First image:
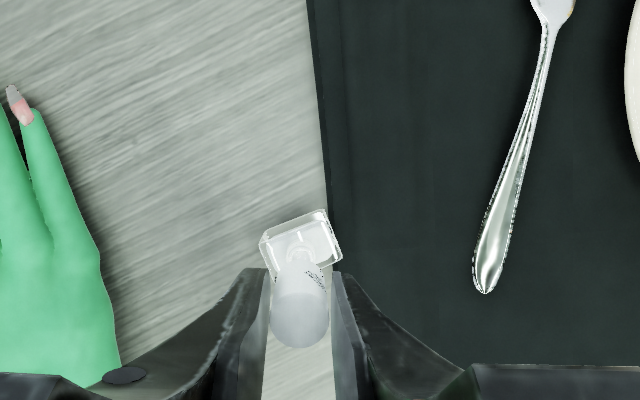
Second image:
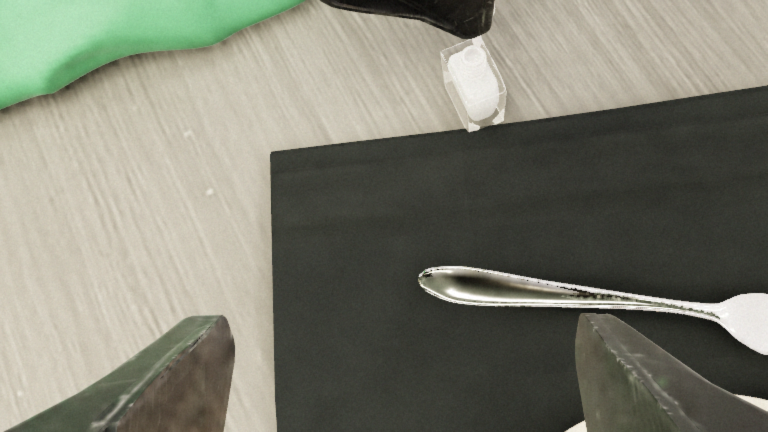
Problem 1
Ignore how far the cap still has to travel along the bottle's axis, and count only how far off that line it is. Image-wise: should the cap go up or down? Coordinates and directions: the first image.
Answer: Down
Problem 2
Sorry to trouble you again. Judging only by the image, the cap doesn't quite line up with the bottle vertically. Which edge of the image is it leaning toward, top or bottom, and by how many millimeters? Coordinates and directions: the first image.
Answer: Top, 2.0 mm
